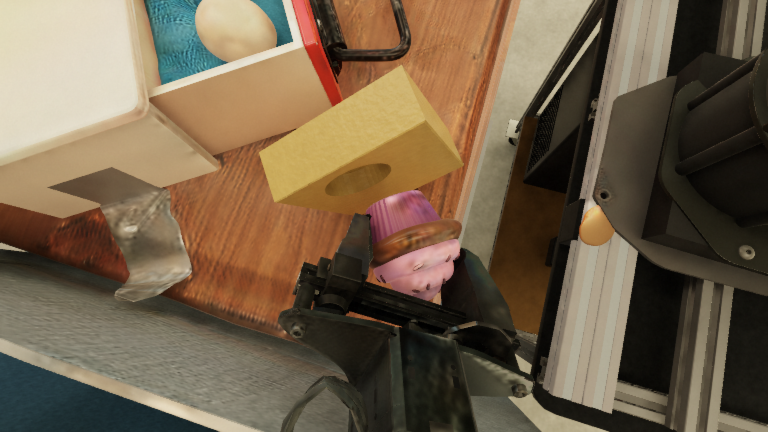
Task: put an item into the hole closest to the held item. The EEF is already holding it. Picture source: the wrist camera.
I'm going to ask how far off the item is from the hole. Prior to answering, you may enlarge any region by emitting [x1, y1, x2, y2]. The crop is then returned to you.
[210, 80, 490, 360]
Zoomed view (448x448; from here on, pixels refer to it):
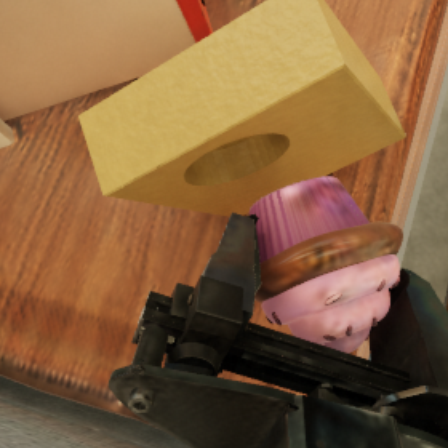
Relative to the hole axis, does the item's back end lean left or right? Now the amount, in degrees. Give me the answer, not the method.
Left, 1°
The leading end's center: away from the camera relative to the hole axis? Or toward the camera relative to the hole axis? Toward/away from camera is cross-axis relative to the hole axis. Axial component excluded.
Toward
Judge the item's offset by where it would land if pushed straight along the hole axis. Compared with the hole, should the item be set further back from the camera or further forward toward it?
Further back
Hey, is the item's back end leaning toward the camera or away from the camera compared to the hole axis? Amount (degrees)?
Away, 2°
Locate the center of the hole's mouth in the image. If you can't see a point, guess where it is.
(237, 161)
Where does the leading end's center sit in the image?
(293, 193)
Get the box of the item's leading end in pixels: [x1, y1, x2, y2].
[247, 174, 338, 211]
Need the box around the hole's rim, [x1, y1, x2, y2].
[183, 133, 290, 185]
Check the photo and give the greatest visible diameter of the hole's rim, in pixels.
112 px
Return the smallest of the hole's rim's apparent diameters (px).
37 px
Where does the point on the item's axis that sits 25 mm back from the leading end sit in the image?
(319, 266)
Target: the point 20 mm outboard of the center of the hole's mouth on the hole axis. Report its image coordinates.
(256, 212)
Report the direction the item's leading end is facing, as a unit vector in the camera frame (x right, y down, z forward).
[-0.33, -0.93, 0.18]
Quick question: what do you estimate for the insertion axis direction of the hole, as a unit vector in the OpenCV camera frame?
[-0.35, -0.91, 0.22]
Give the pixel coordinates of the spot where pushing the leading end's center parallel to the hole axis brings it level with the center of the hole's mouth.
(269, 134)
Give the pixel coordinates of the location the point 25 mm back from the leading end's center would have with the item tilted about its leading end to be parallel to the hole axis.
(321, 265)
